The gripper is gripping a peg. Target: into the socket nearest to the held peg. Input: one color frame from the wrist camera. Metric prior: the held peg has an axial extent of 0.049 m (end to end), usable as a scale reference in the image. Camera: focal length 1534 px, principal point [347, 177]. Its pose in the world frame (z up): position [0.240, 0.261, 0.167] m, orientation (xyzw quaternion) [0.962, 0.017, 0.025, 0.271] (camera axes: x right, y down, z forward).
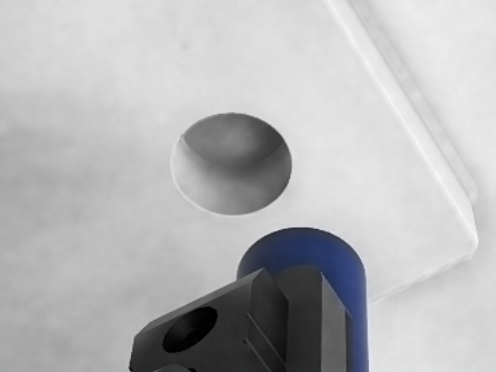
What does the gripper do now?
Move the peg 9.5 mm to the left and 1.8 mm further from the camera. Then slide it straight in.

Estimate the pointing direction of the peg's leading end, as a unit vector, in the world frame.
[0.03, 0.00, -1.00]

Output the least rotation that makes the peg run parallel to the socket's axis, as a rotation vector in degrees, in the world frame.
[0, 2, 0]
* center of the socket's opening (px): [231, 165]
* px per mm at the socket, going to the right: 7.1
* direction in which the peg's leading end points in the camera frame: [-0.01, -0.52, 0.85]
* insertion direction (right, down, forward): [-0.04, -0.52, 0.85]
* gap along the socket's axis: 30.1 mm
